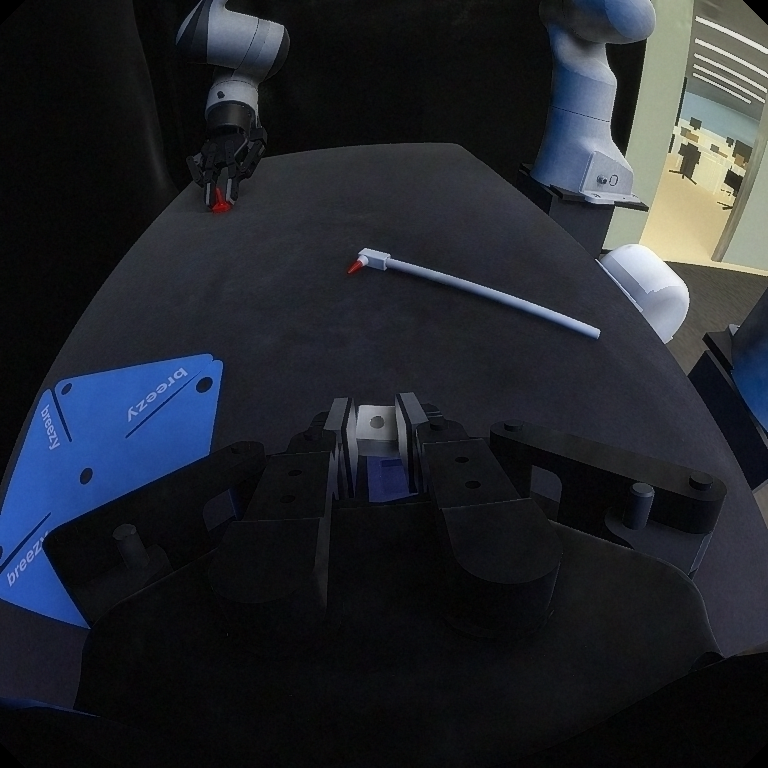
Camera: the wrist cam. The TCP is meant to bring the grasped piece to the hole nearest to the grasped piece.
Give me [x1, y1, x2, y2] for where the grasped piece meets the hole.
[320, 420, 460, 560]
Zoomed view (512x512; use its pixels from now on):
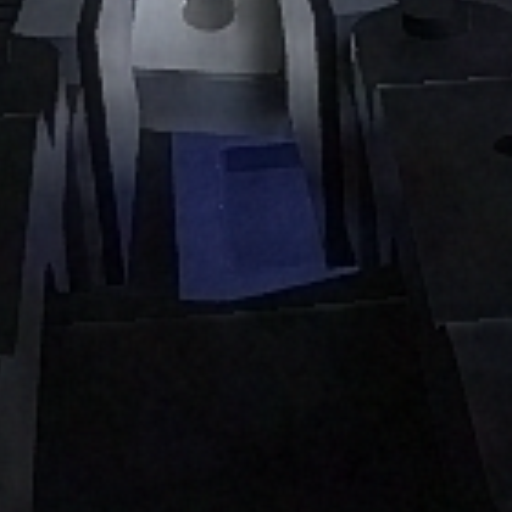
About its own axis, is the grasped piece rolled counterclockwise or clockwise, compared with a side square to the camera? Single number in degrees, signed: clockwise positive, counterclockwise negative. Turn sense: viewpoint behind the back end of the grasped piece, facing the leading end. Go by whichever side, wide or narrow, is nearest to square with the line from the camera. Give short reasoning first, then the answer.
Across its leading end, its midline runs from (141, 66) to (291, 74)
Square to the camera, that would run from (141, 78) to (291, 63)
So it's rolled about 10° clockwise
Answer: 10
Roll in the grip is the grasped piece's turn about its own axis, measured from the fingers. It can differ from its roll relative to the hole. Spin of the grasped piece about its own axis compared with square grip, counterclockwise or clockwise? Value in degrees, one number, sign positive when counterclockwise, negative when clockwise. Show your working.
Across its leading end, its midline runs from (141, 66) to (291, 74)
Square in the fingers, that would run from (141, 77) to (291, 64)
So it's rolled about 9° clockwise
Answer: -9
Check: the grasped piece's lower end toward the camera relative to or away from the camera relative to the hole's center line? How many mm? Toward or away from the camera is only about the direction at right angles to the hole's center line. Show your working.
Leading end at (216, 70), hole at (290, 202)
Gap along the axis ≈ 27.4 mm
Pushed straight in, it lands at (224, 181)
Its miss has a component of 23.1 px away from the camera
Scale that way ≈ 7.01 px/mm
Offset = 23.1 / 7.01 = 3.3 mm
Answer: away, 3.3 mm
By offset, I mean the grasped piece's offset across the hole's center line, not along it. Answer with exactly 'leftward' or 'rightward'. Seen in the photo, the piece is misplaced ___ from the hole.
leftward
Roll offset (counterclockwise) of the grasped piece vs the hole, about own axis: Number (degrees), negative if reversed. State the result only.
-9
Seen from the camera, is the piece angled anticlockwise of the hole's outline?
No
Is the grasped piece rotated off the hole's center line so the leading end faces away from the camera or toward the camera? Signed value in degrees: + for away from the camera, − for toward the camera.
-1
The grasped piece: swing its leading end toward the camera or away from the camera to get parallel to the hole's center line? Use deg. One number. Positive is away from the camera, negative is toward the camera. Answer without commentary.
1
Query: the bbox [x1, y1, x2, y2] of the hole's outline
[216, 137, 367, 271]
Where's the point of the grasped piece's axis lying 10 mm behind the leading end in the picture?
(211, 19)
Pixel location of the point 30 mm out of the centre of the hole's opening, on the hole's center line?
(292, 81)
